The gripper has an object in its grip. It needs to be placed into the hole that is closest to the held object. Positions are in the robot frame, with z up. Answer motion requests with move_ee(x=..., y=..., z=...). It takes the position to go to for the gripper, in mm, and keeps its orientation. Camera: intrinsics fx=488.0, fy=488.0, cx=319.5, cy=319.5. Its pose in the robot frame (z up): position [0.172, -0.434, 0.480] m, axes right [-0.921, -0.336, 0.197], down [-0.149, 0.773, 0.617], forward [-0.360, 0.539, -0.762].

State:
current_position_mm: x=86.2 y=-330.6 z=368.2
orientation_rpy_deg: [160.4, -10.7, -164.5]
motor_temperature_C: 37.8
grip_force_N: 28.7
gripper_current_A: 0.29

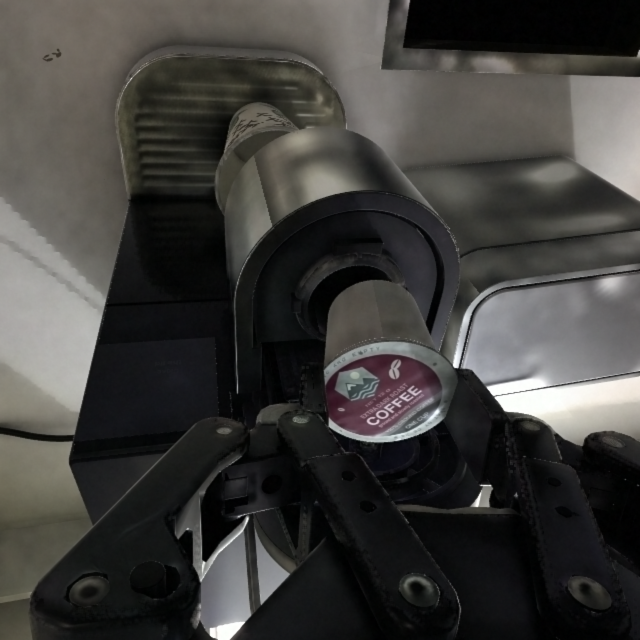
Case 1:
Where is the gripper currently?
x=86.2 y=-330.6 z=368.2

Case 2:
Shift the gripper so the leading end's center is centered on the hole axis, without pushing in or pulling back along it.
move_ee(x=76.4, y=-310.2, z=368.2)
